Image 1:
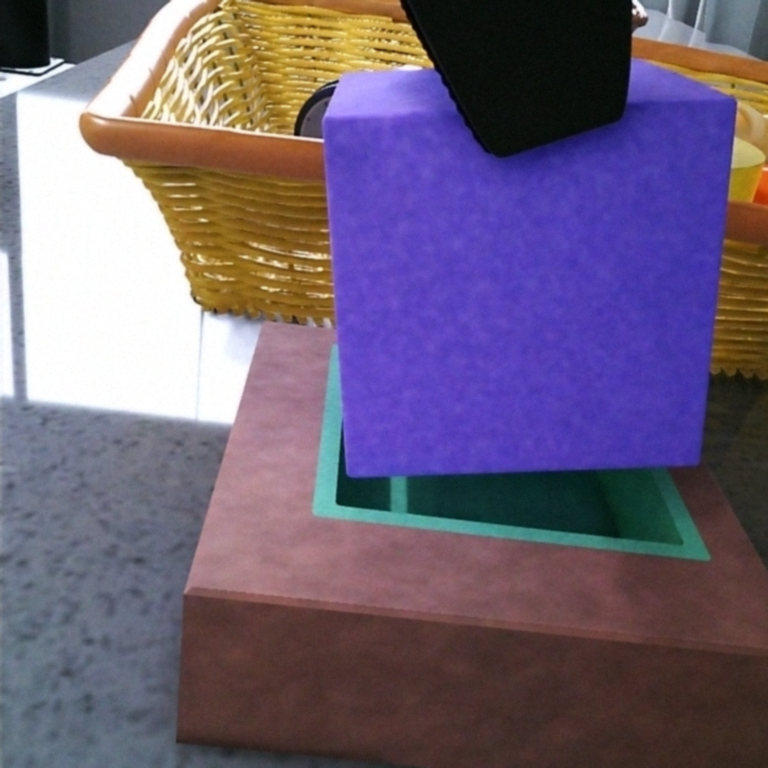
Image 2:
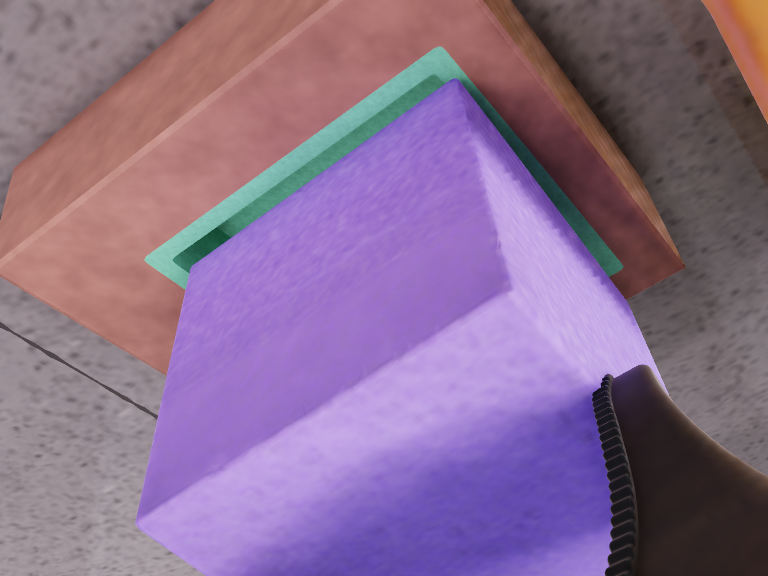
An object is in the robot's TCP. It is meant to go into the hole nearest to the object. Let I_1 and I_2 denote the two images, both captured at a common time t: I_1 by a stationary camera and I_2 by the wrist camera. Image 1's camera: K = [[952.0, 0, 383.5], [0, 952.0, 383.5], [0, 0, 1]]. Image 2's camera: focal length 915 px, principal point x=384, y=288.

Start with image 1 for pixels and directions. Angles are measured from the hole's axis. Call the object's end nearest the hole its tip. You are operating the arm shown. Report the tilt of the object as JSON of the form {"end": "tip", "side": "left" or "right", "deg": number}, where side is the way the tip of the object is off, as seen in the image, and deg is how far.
{"end": "tip", "side": "right", "deg": 11}
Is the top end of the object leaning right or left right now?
Left
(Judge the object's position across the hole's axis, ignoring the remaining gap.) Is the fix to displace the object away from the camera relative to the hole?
No
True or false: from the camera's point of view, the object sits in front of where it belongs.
False
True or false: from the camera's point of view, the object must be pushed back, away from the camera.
False
